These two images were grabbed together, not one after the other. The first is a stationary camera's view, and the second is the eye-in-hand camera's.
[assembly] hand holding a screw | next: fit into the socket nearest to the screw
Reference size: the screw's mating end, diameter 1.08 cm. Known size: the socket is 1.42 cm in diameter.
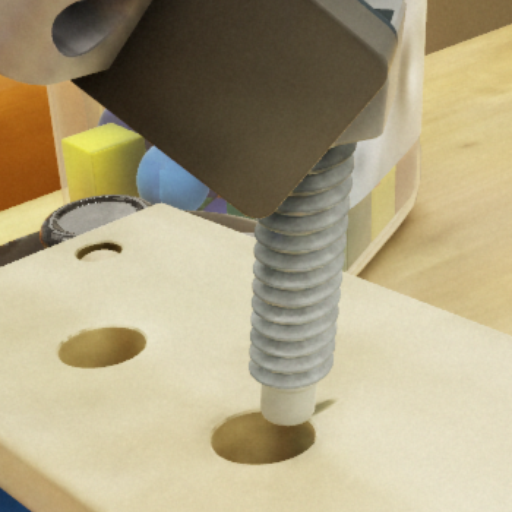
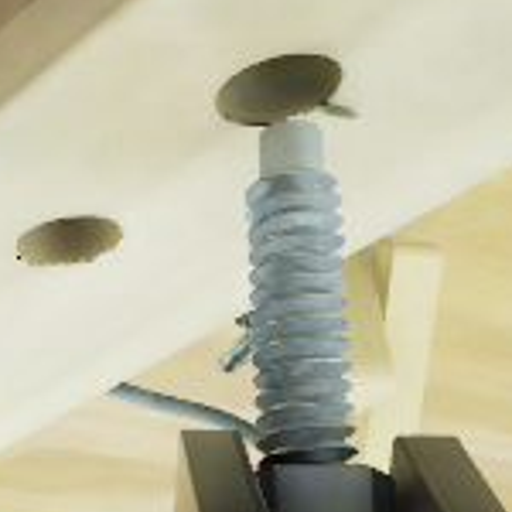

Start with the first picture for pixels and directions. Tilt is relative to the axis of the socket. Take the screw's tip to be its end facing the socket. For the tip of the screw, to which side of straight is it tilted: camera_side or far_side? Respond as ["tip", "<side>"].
["tip", "far_side"]
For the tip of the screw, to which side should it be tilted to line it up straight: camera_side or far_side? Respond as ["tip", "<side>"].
["tip", "camera_side"]
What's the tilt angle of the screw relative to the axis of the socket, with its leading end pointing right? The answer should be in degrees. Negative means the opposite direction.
-5
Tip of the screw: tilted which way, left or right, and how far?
5° to the left
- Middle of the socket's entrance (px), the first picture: [262, 435]
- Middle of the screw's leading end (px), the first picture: [287, 411]
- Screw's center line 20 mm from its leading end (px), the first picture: [296, 280]
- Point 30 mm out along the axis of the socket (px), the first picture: [251, 222]
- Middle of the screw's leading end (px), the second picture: [289, 130]
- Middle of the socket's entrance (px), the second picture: [280, 90]
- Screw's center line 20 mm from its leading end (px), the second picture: [298, 296]
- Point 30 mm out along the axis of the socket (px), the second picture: [332, 330]
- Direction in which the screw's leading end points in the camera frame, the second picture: [-0.01, -0.97, 0.22]
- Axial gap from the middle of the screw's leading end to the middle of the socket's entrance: 0.0034 m
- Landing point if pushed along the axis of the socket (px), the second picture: [284, 105]
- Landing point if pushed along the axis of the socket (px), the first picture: [287, 433]
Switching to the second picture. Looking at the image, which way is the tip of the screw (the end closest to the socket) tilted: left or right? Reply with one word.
right
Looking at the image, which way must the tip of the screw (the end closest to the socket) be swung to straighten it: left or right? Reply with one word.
left
